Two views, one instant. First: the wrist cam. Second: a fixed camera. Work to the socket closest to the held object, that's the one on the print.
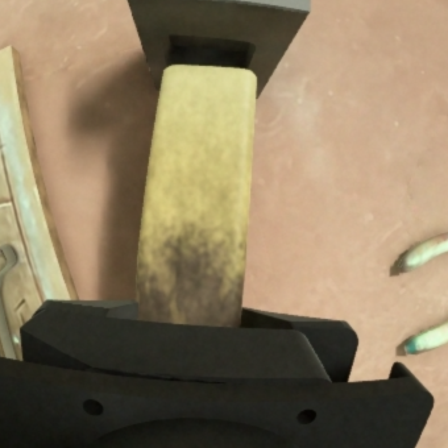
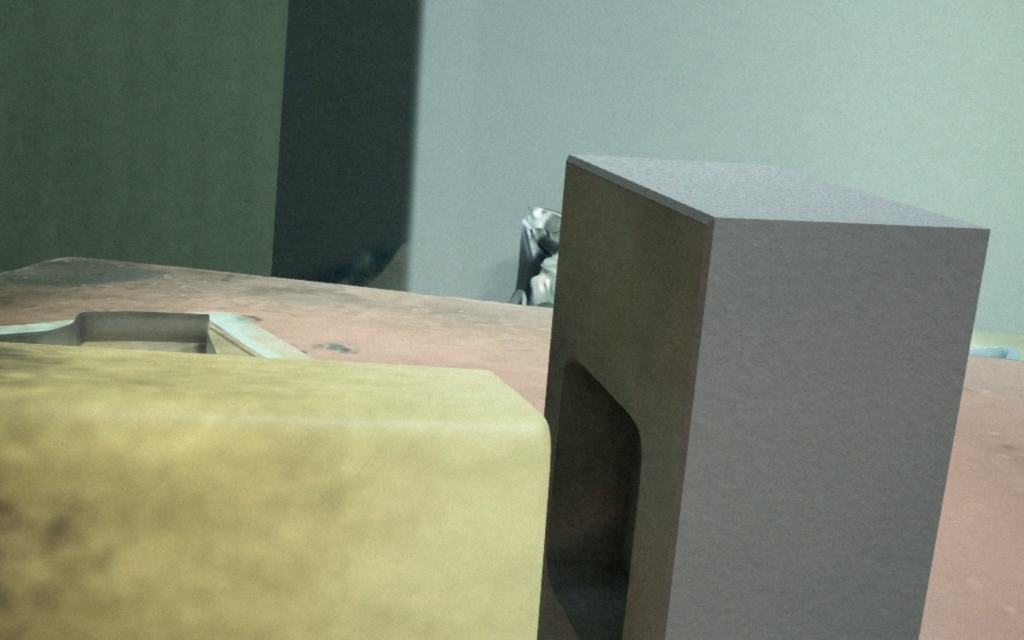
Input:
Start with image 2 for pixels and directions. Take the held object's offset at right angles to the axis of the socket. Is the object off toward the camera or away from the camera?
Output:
toward the camera
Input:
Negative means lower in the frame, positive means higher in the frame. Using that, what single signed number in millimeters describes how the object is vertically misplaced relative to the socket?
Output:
-0.8 mm
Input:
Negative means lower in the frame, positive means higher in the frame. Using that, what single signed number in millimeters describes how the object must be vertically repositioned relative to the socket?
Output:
+0.8 mm
